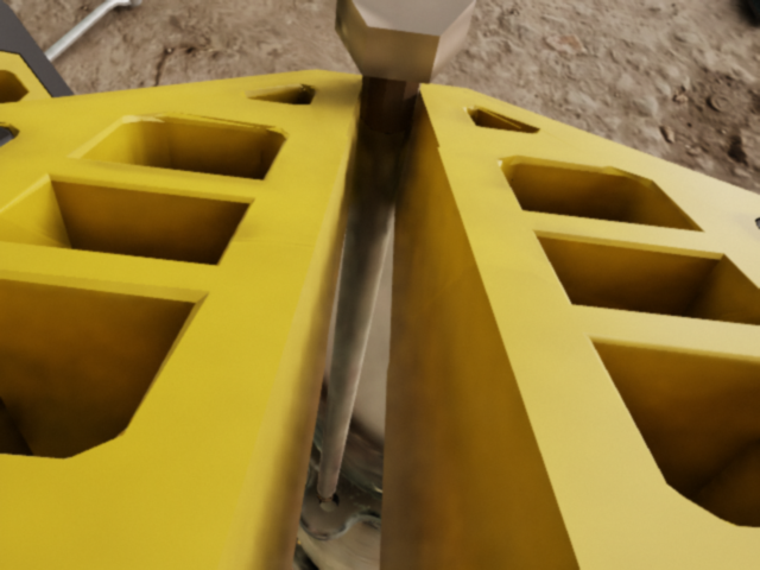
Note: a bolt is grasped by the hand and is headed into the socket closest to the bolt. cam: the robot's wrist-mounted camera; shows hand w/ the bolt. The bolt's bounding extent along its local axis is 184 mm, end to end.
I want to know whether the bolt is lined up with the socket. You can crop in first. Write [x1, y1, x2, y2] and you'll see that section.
[260, 430, 380, 550]
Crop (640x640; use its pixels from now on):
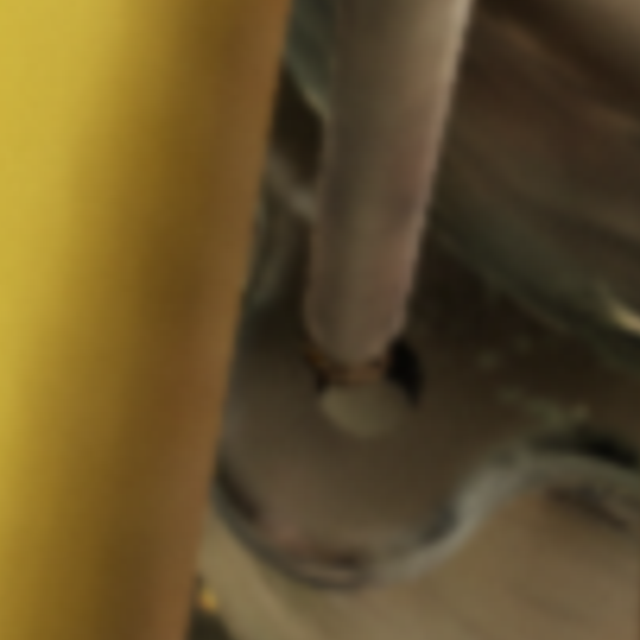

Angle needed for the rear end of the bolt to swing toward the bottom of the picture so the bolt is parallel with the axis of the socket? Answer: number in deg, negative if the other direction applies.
-2

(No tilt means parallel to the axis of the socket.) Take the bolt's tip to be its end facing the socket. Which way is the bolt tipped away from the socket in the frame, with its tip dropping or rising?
rising

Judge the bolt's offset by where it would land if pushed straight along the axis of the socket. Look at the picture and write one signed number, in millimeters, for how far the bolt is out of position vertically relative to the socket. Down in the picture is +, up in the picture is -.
-2 mm

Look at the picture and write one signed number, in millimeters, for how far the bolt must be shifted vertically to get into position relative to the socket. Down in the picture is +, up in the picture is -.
+2 mm

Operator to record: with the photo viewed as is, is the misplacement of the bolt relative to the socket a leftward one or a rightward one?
Leftward
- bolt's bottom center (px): (348, 342)
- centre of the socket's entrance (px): (369, 381)
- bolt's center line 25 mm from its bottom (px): (365, 238)
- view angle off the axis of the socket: 14°
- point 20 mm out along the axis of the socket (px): (381, 286)
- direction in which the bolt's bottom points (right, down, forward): [-0.10, 0.47, 0.88]

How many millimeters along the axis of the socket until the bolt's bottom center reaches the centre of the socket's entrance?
Can't tell exactly from nearly end-on: roughly 0 to 4 mm. A look from the side would help.
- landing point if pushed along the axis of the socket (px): (348, 344)
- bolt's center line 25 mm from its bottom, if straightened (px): (362, 217)
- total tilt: 3°
